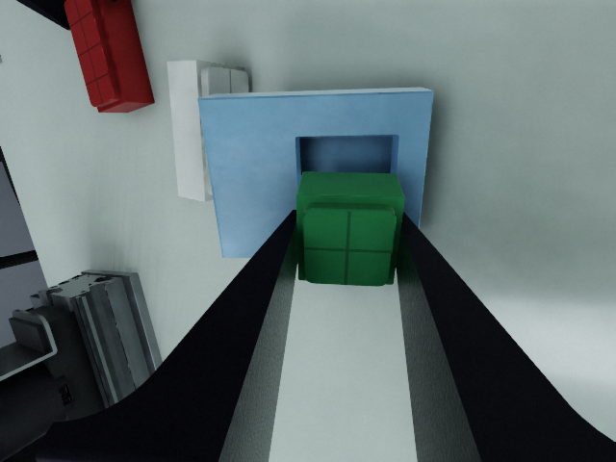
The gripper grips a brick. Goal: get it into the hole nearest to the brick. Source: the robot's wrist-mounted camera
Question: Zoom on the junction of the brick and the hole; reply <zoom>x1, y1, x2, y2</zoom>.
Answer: <zoom>240, 60, 510, 330</zoom>
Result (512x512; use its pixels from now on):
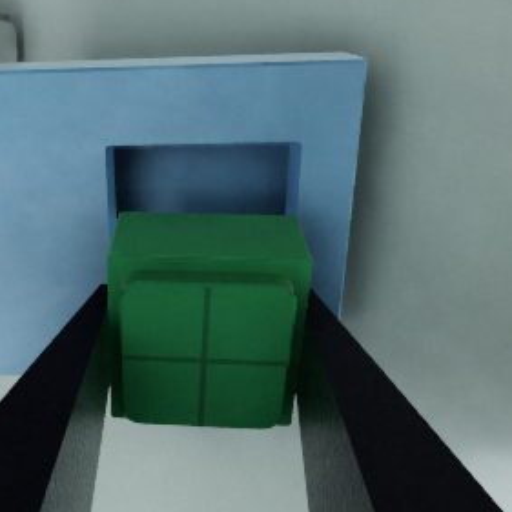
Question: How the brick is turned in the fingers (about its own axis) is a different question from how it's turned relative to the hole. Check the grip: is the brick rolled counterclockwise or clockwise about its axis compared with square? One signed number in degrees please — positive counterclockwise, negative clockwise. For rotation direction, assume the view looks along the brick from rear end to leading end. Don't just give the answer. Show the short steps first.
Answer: Across its leading end, its midline runs from [119, 290] to [288, 296]
Square in the fingers, that would run from [119, 291] to [288, 295]
So it's rolled about 1° clockwise
Answer: -1
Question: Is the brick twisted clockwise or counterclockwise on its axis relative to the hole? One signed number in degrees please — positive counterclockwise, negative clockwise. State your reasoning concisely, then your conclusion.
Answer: Across its leading end, its midline runs from [119, 290] to [288, 296]
Matched to the hole, that would run from [119, 293] to [288, 293]
So it's rolled about 2° clockwise
Answer: -2
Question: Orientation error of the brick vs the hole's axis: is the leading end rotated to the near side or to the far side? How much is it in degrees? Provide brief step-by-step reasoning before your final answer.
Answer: If it were straight, the brick would be seen about 23° from end-on
It's seen about 26° from end-on
Its rear end leans 26 - 23 = 3° to the far side, so its leading end points to the near side
Answer: Near side, 3°
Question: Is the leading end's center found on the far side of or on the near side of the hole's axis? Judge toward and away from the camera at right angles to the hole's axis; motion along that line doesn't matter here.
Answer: Far side
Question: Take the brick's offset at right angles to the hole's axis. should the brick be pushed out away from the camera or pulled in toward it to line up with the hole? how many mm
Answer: pulled in toward the camera, 9.5 mm
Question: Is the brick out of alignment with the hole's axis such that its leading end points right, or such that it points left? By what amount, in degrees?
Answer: Right, 1°
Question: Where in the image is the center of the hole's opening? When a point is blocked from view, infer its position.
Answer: [201, 237]
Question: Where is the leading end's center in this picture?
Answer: [203, 293]
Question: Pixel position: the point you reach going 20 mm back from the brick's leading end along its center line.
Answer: [204, 348]
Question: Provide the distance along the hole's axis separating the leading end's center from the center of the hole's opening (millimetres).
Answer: 4.3 mm
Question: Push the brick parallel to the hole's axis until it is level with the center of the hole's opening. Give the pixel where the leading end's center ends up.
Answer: [202, 284]
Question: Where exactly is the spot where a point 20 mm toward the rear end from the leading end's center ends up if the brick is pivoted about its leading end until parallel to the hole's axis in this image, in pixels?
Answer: [206, 340]
